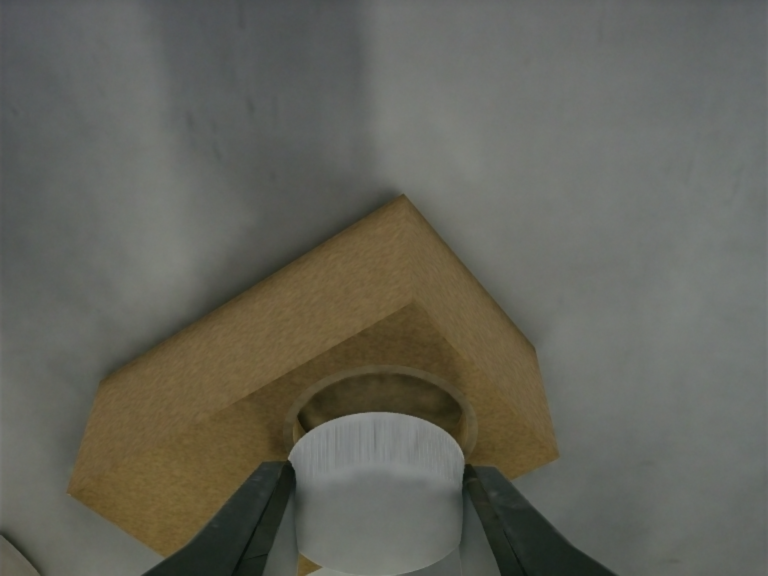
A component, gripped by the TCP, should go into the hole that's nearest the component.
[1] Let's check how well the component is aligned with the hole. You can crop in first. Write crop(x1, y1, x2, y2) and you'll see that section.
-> crop(250, 266, 560, 576)
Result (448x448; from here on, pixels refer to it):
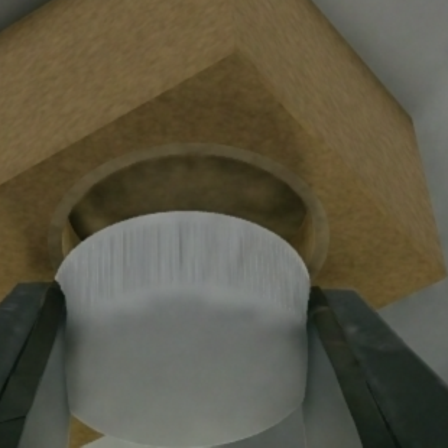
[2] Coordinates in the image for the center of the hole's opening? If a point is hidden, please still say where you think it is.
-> x=188, y=244
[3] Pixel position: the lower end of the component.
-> x=181, y=292
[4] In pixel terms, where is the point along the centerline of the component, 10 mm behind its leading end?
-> x=184, y=371
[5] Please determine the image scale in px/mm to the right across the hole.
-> 8.7
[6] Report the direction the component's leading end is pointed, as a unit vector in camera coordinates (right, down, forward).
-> [-0.03, -0.68, 0.74]
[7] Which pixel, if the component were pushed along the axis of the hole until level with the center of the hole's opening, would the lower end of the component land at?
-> x=180, y=240
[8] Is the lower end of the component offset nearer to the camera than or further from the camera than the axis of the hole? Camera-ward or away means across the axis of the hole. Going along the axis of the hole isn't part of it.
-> nearer
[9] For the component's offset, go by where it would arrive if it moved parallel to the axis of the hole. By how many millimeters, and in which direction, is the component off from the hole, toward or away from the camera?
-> 1 mm toward the camera
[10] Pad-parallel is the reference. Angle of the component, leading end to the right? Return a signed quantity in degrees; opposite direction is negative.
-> -1
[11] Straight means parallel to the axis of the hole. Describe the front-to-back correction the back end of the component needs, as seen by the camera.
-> Leaning toward the camera
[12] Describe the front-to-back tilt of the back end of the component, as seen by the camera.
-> Leaning away from the camera
